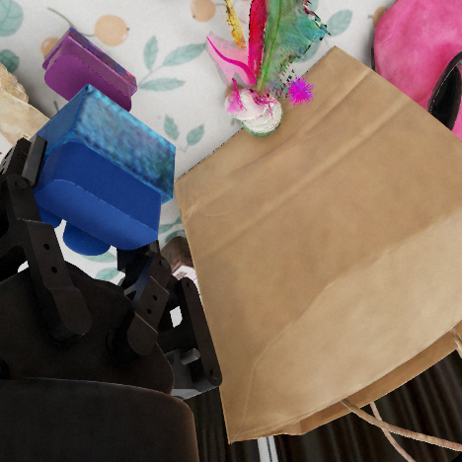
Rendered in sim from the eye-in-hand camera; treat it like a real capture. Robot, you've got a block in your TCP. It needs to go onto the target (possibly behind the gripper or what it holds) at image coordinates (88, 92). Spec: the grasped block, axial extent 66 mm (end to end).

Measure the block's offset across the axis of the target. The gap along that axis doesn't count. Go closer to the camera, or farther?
Closer.
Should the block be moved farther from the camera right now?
No
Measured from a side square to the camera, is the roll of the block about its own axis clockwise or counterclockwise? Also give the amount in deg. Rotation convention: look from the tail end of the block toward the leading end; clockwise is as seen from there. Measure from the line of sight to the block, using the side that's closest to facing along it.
clockwise, 28.0°
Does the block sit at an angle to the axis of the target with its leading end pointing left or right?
right
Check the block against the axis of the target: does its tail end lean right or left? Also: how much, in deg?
left, 8.4°
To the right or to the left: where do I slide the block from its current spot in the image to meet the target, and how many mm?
To the left, 9 mm
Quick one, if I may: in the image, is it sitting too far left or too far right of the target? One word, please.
right
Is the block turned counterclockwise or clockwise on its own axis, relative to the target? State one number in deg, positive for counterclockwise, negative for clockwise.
1.0
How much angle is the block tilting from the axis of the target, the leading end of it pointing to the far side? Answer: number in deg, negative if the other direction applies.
-12.5
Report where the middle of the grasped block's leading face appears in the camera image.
(99, 144)
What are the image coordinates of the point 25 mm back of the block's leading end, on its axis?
(90, 178)
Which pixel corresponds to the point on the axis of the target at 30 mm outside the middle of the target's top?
(86, 116)
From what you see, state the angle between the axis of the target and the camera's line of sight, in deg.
26.5°
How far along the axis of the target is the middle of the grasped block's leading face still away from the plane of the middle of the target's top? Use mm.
34 mm
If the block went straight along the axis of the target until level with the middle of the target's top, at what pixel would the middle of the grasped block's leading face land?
(100, 115)
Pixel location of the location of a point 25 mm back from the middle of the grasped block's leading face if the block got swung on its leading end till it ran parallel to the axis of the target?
(98, 171)
